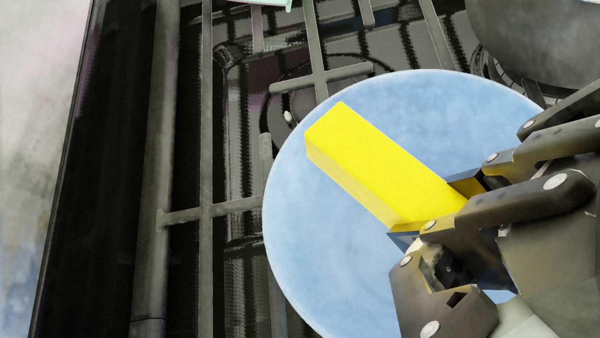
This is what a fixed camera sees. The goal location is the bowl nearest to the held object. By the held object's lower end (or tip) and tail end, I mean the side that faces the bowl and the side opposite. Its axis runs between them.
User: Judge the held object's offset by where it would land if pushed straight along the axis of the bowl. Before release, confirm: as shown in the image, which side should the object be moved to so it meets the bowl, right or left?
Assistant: Right

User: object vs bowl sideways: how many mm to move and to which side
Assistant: 17.5 mm, right

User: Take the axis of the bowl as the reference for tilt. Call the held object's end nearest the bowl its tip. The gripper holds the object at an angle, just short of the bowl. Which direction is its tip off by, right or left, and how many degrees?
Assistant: Left, 8 degrees

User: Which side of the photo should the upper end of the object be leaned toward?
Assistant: The left.

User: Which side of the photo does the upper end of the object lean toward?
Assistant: The right.
